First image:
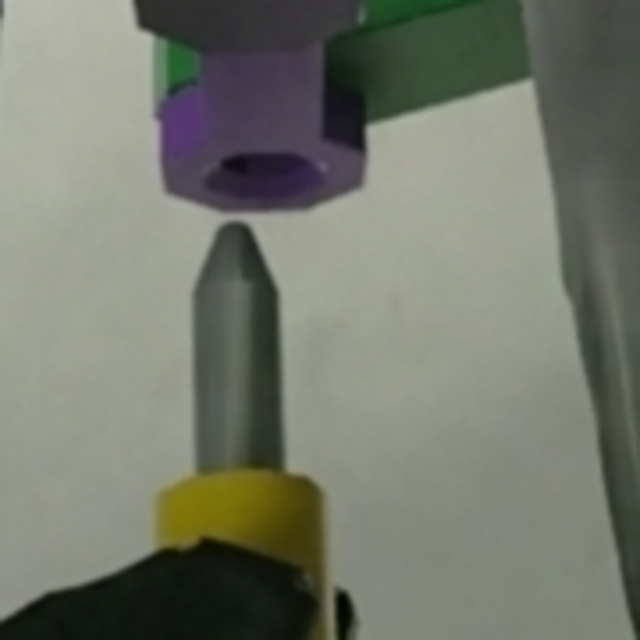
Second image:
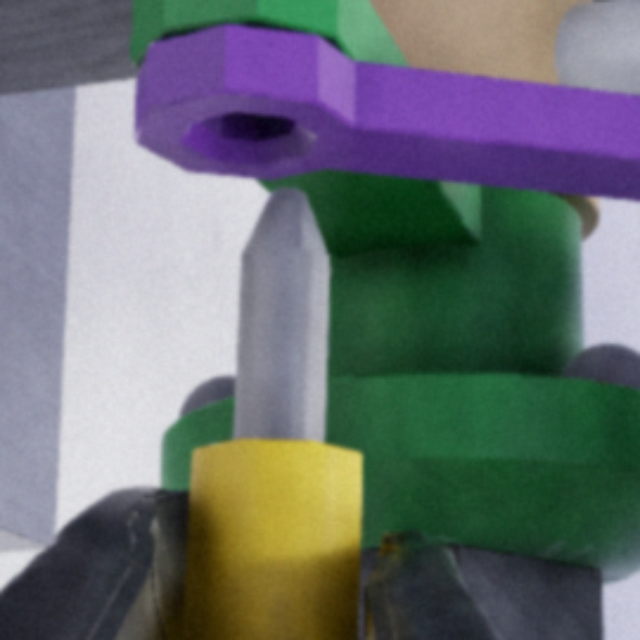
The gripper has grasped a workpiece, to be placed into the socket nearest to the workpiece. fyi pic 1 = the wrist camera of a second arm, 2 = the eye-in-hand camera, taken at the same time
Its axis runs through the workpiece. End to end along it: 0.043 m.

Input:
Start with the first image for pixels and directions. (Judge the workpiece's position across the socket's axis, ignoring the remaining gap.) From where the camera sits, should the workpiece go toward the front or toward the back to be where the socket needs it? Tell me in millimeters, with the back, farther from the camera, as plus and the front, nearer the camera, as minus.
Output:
+2.8 mm
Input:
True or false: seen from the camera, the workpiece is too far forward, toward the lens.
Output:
True
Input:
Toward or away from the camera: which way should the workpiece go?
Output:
Away from the camera
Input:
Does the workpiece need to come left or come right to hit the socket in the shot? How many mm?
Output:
Right, 2.7 mm
